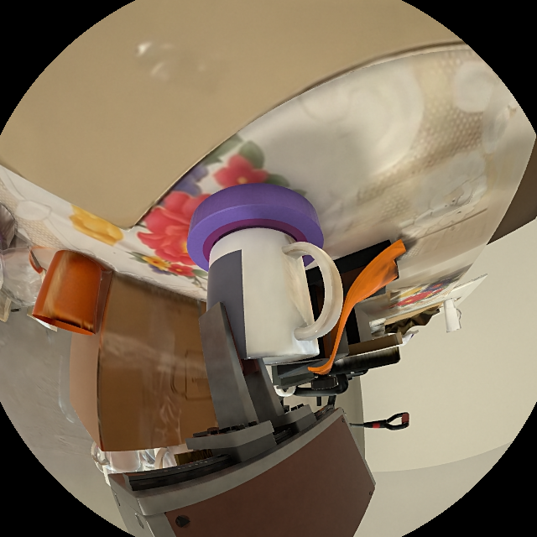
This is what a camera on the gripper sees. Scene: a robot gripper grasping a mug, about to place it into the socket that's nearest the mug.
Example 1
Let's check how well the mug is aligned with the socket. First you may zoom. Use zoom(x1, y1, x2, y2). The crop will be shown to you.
zoom(150, 170, 360, 380)
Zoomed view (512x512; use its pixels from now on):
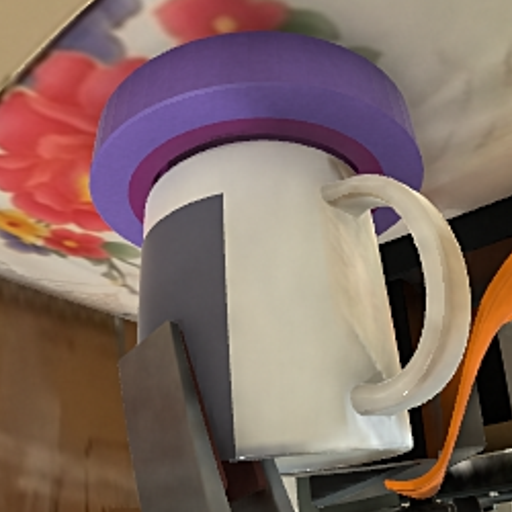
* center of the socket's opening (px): [257, 202]
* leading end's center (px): [256, 204]
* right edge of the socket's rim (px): [364, 198]
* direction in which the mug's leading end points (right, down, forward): [-0.09, -0.87, 0.49]
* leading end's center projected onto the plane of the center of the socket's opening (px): [255, 197]
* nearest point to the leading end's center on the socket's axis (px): [257, 209]

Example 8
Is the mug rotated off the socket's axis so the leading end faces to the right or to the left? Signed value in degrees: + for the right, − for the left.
-1

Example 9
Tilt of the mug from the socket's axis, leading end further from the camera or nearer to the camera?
further

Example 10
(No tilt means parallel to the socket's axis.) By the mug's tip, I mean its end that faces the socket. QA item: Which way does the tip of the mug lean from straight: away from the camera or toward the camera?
The tip leans 2° away from the camera.

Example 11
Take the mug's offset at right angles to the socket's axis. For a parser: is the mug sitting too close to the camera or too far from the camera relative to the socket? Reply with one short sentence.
It is too close to the camera.

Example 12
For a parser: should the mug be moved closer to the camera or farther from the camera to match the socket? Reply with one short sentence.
It should be moved farther from the camera.
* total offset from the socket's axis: 4 mm
